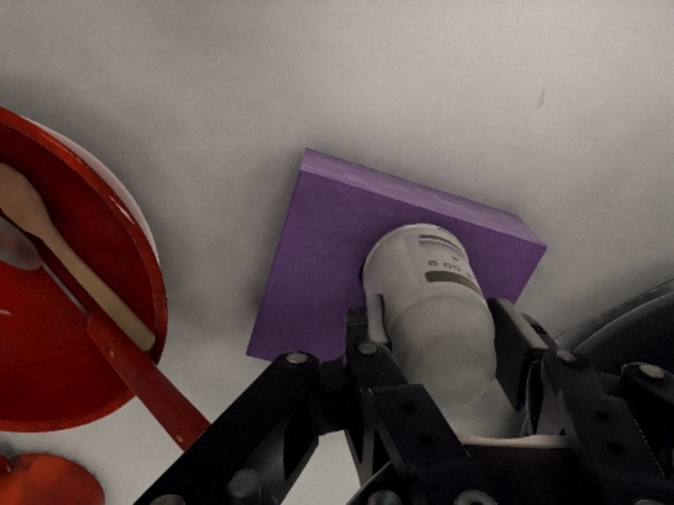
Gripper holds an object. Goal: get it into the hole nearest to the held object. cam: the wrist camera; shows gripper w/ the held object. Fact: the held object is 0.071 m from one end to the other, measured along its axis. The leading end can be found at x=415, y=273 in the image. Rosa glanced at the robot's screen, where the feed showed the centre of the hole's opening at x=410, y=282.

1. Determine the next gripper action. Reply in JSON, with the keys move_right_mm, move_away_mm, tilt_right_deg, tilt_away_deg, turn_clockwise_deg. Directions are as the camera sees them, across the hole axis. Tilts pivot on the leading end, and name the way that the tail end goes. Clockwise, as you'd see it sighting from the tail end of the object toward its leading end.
{"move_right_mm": -3.2, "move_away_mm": 6.3, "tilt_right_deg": -1, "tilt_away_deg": 4, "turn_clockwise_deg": 0}
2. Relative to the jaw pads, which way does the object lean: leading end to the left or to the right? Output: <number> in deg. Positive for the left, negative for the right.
0
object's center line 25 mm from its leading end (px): x=424, y=300
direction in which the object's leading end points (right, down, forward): [0.02, -0.37, 0.93]
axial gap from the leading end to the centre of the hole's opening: 4.4 mm
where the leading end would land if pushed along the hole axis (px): x=413, y=269
